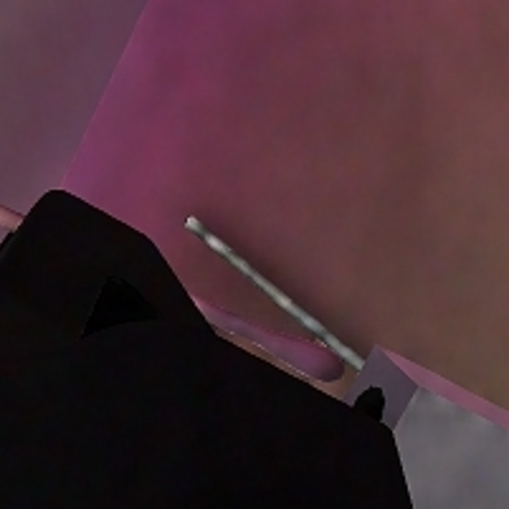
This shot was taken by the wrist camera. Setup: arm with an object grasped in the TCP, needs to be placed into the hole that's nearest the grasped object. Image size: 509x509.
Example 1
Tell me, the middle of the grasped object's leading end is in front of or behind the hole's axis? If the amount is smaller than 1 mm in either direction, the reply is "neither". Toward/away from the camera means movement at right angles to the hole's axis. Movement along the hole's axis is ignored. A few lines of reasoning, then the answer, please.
Leading end at [341, 373], hole at [364, 416]
Gap along the axis ≈ 0.4 mm
Pushed straight in, it lands at [344, 374]
Its miss has a component of 36.3 px away from the viewer
Scale that way ≈ 4.02 px/mm
Offset = 36.3 / 4.02 = 9.0 mm
=> behind
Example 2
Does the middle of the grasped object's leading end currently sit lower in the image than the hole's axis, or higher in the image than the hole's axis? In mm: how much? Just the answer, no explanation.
3.4 mm higher
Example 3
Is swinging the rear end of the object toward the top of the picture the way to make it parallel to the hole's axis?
yes
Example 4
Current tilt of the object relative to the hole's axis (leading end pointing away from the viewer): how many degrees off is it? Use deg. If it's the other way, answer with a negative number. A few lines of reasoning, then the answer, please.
If it were straight, the object would be seen about 62° from end-on
It's seen about 51° from end-on
Its rear end leans 62 - 51 = 11° toward the viewer, so its leading end points away from the viewer
=> 11
